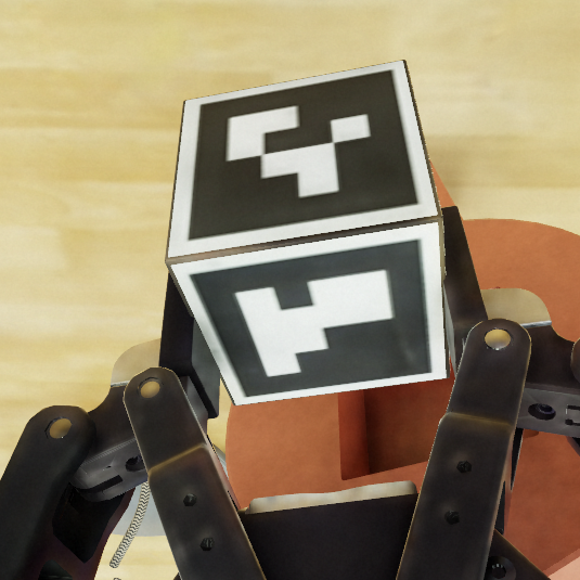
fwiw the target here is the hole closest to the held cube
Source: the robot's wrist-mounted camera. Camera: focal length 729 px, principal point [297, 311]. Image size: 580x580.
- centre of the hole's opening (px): [424, 378]
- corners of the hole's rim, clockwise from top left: [335, 335], [499, 285], [539, 435], [341, 481]
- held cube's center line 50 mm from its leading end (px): [300, 172]
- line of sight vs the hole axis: 39.7°
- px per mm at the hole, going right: 3.2
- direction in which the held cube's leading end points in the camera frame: [0.19, 0.62, 0.76]
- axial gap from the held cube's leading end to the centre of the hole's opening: 41.9 mm
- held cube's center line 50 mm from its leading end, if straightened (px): [251, 175]
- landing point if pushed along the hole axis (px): [384, 392]

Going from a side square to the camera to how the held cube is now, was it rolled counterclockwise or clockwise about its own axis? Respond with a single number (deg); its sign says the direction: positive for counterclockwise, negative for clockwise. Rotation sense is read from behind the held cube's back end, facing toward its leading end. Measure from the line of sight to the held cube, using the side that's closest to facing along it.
-6.6

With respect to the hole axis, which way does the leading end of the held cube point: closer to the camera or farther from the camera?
farther

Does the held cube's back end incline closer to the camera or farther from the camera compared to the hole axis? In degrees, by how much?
closer, 8.8°

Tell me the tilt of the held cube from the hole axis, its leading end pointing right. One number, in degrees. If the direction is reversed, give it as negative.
-11.9
